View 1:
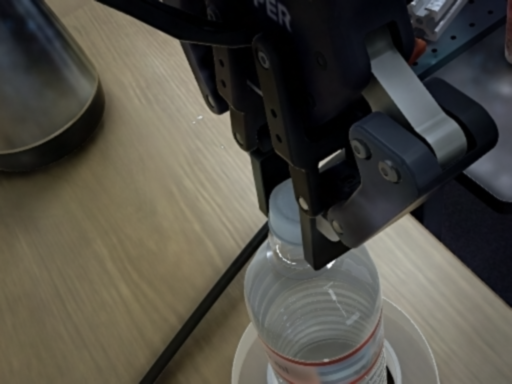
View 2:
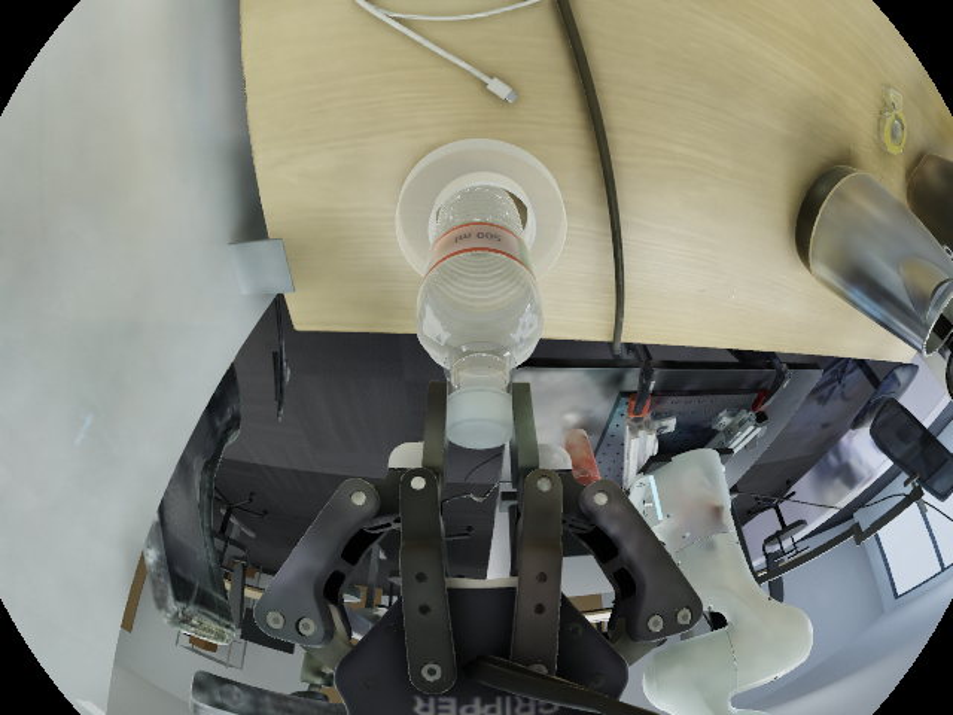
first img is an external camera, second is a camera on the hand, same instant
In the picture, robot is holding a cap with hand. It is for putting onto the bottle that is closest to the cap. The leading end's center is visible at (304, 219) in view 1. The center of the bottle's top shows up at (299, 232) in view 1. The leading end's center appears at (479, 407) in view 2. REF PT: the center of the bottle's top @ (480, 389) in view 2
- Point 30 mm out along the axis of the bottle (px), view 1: (288, 186)
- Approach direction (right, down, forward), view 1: [0.18, 0.60, 0.78]
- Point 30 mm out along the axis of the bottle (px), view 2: (480, 454)
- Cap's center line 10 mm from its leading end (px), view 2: (479, 429)
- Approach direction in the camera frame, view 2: [0.00, -0.68, 0.74]
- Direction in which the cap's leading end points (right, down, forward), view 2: [0.00, -0.76, 0.65]
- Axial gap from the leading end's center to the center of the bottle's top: 6.1 mm
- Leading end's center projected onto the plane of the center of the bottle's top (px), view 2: (479, 395)
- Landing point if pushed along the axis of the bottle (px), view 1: (306, 227)
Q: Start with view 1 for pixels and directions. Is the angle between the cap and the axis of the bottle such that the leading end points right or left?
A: Left
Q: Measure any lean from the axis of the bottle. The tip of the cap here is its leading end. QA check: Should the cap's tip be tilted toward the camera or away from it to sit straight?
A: The tip should be tilted 3° away from the camera.
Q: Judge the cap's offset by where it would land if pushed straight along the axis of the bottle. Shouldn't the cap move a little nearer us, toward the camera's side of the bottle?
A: Yes
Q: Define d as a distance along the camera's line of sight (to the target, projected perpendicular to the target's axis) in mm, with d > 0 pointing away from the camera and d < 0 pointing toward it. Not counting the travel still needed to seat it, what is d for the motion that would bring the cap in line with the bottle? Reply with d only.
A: -1.4
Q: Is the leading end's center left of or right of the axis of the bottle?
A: Right
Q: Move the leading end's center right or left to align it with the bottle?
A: Left
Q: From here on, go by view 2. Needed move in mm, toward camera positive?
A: 3.5 mm
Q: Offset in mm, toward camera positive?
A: -3.5 mm
